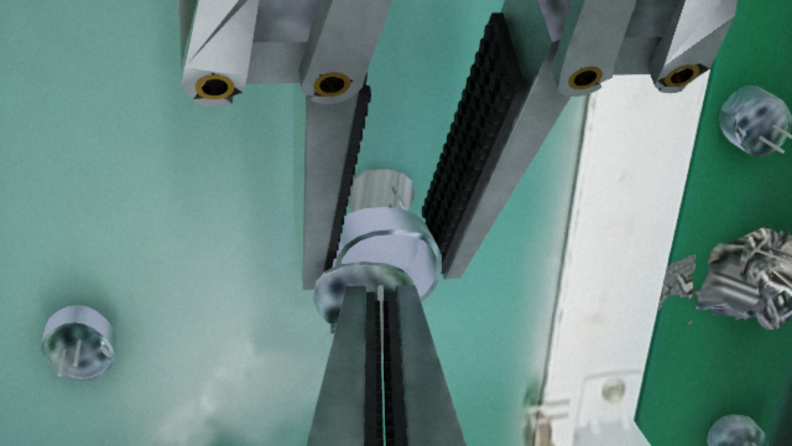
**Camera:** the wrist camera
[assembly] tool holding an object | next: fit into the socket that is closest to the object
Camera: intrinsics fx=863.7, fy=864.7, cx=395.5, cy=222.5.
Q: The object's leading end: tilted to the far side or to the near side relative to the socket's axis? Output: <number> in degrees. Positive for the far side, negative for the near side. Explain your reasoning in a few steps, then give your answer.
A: Leading end at (365, 295)
10 mm back along its center line: (364, 324)
If it were straight, that would be at (373, 318)
The difference has a component of 2.7 px to the far side
At about 3.65 px/mm, that's 2.7 / 3.65 = 0.7 mm
Its tail end leans asin(0.7 / 10) = 4° that way, so its leading end points to the near side
So: -4

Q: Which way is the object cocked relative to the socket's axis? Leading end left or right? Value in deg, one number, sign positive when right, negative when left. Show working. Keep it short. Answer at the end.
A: Leading end at (365, 295)
10 mm back along its center line: (364, 324)
If it were straight, that would be at (373, 318)
The difference has a component of 9.9 px left
At about 4.46 px/mm, that's 9.9 / 4.46 = 2.2 mm
Its tail end leans asin(2.2 / 10) = 13° that way, so its leading end points right
So: 13
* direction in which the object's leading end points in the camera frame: [-0.03, -0.58, 0.81]
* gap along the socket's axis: 6.6 mm
